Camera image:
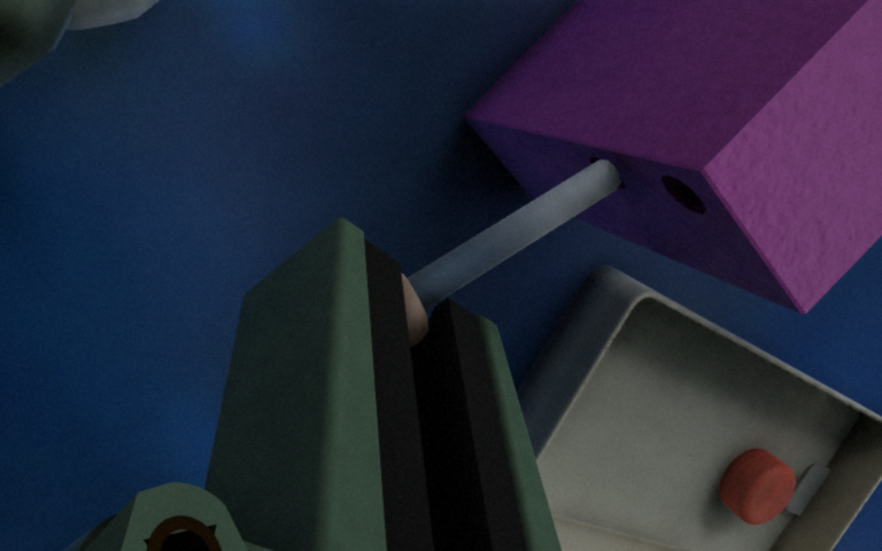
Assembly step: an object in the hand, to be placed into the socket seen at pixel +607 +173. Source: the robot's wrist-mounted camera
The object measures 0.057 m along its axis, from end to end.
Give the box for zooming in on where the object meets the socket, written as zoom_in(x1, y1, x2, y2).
zoom_in(450, 80, 710, 340)
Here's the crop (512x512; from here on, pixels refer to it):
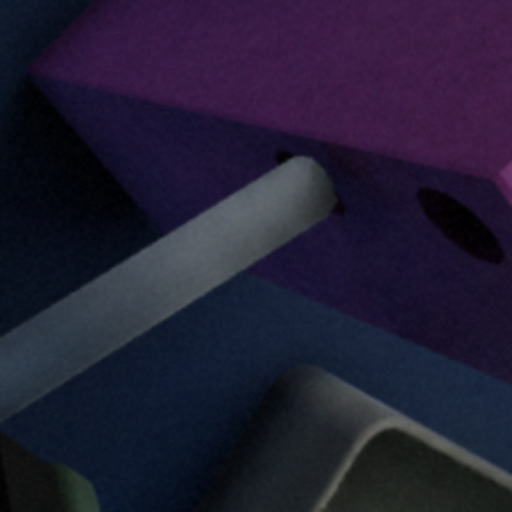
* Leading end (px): (319, 181)
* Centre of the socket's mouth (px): (309, 183)
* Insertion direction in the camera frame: [0.70, -0.71, 0.03]
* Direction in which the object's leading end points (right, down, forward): [0.85, -0.51, 0.17]
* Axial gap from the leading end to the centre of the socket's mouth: 2 mm
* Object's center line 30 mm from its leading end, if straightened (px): (80, 424)
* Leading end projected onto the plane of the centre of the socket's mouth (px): (334, 166)
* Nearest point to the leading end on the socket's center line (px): (296, 197)
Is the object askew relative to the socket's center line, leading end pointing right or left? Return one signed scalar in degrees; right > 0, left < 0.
+14
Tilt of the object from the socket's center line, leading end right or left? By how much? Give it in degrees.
Right, 14°
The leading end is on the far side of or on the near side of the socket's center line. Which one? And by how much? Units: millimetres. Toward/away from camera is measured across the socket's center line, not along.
Near side, 9 mm
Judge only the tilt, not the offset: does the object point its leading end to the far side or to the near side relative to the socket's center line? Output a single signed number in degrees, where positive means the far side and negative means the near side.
+9
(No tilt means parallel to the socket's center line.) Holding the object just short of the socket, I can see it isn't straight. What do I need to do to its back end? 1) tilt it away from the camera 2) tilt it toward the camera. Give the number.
1
